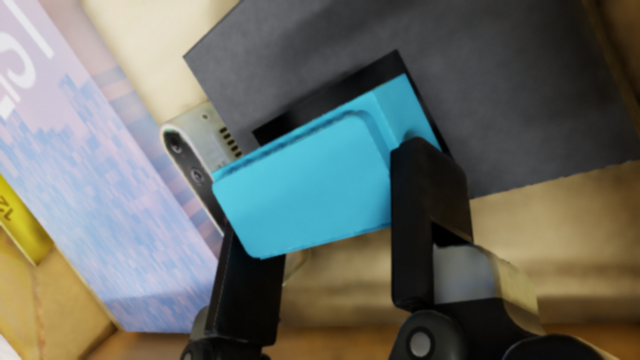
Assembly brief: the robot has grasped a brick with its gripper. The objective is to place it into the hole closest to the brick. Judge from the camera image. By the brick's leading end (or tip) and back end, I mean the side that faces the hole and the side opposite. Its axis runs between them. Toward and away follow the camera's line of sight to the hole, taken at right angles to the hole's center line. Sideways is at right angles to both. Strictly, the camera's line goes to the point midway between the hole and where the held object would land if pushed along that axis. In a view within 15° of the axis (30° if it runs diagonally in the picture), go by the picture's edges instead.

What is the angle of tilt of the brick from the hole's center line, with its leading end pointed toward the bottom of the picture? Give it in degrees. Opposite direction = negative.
3
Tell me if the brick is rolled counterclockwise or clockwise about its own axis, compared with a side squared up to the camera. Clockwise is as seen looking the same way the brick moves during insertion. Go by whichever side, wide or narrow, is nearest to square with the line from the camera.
Clockwise
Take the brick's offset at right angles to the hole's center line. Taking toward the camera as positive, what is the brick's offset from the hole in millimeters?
5.3 mm
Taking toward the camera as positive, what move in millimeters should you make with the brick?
-5.3 mm
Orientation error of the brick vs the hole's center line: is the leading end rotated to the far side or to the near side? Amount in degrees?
5 degrees to the far side
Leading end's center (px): (339, 165)
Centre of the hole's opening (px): (339, 145)
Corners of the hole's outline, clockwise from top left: (251, 131), (396, 48), (456, 164), (300, 212)
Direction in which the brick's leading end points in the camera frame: [0.53, -0.39, 0.76]
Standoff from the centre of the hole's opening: 12.3 mm
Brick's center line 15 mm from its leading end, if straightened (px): (312, 190)
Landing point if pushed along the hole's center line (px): (358, 148)
